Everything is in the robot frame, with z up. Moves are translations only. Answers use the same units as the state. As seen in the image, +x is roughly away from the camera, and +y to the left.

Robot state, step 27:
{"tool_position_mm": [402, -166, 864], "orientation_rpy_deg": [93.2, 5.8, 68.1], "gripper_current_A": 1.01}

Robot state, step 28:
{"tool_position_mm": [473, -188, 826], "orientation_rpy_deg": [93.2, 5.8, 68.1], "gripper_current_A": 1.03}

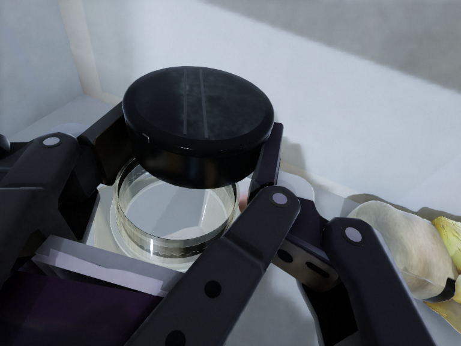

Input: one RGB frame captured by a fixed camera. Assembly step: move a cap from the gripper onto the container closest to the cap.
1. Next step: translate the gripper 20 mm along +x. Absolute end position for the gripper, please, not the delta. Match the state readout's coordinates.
[493, -188, 826]

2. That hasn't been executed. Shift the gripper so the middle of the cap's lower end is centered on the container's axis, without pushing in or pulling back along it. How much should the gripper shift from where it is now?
[-18, 8, 0]

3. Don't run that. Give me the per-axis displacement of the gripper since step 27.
[71, -22, -38]
